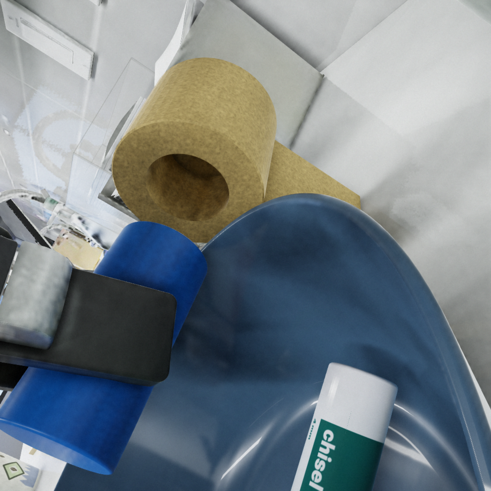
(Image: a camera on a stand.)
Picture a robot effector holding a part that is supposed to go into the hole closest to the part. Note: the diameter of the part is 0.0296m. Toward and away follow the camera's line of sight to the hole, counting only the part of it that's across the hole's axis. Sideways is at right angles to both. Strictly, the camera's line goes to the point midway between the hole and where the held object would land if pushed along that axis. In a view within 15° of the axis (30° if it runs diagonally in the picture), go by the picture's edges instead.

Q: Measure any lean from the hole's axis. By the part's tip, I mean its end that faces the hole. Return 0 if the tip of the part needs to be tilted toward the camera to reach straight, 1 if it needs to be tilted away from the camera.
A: 1

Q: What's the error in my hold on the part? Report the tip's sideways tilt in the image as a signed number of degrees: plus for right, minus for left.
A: 7°

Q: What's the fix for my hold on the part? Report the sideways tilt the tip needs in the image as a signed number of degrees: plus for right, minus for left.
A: -7°

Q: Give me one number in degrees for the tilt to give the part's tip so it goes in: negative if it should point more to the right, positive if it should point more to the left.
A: +7°
